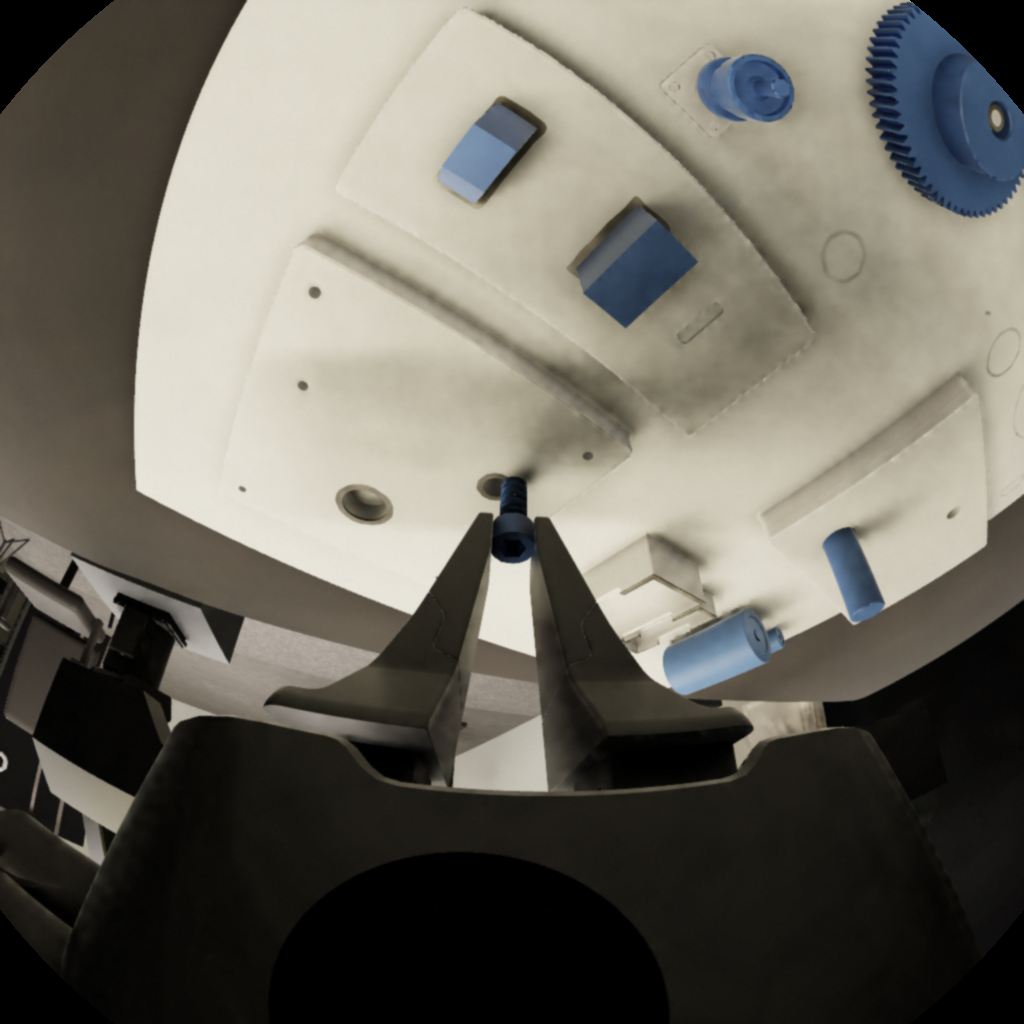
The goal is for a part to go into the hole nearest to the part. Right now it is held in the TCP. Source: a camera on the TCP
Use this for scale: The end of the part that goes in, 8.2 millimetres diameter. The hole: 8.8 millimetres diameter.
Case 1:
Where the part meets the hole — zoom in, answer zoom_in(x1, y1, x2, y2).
zoom_in(440, 430, 580, 570)
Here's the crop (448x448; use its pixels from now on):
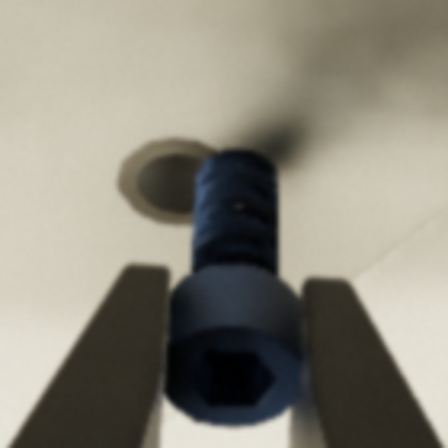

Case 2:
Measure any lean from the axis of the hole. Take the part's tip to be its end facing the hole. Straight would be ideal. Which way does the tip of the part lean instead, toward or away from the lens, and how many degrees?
Away from the lens, 8°

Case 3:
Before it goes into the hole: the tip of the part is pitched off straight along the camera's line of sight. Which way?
Away from the lens

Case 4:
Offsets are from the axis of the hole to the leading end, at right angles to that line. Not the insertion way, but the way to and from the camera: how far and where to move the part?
3 mm farther from the camera

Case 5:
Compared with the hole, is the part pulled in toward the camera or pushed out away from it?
Pulled in

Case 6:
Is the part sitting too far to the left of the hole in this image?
No
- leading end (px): x=237, y=177
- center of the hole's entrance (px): x=179, y=184
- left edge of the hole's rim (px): x=136, y=181
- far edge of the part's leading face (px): x=234, y=209
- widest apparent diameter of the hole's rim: 86 px
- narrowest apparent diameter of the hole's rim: 59 px
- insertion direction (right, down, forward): [0.03, -0.76, 0.65]
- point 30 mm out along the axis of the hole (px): x=161, y=429
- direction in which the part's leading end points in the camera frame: [0.02, -0.66, 0.75]
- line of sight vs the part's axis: 38 degrees

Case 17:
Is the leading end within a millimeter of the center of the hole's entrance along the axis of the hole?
yes
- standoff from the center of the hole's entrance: 1 mm
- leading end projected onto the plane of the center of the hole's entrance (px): x=237, y=170
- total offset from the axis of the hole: 6 mm
